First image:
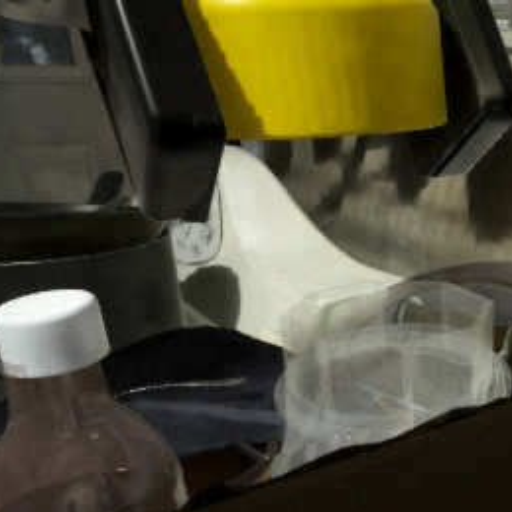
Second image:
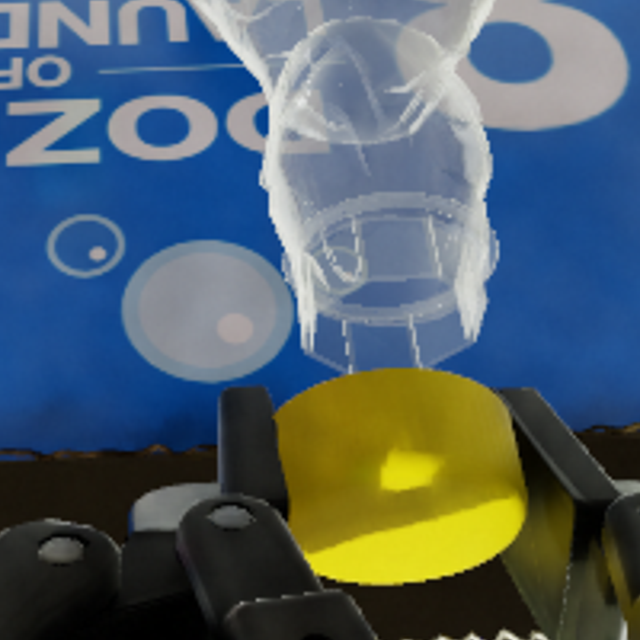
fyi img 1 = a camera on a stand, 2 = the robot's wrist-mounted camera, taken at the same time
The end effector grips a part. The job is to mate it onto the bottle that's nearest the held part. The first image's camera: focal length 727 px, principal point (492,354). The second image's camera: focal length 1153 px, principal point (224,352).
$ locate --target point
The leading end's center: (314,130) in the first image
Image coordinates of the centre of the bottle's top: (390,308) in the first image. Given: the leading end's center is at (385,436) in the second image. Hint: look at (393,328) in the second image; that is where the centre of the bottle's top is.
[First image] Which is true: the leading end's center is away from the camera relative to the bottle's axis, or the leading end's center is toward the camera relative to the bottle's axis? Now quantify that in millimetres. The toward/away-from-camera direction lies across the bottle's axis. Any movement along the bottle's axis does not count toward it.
Away, 5.3 mm

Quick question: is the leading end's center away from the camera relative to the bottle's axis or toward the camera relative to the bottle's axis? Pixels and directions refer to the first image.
Away

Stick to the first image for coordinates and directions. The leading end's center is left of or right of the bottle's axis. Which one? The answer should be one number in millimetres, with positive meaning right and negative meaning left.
-8.6

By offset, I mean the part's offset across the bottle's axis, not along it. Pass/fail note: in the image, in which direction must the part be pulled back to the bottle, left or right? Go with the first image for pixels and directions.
Right

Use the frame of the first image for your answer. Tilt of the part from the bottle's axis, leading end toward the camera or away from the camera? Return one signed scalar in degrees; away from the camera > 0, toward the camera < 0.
-3

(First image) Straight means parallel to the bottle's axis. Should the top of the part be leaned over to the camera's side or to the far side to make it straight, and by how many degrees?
To the camera's side, 3 degrees.

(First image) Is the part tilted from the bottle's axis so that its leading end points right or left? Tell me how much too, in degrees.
Right, 2 degrees

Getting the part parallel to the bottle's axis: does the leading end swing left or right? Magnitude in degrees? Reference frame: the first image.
Left, 2 degrees
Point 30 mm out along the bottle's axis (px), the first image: (378,85)
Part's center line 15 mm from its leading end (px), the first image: (299,7)
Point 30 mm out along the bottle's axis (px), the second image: (421,497)
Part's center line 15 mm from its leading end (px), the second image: (399,530)
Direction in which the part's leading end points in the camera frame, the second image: [-0.04, -0.80, 0.60]
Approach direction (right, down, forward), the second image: [-0.06, -0.83, 0.55]
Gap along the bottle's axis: 24.2 mm
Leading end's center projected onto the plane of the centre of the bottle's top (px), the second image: (364,299)
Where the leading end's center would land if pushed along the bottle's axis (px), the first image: (329,300)

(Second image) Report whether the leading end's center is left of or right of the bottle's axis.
Left
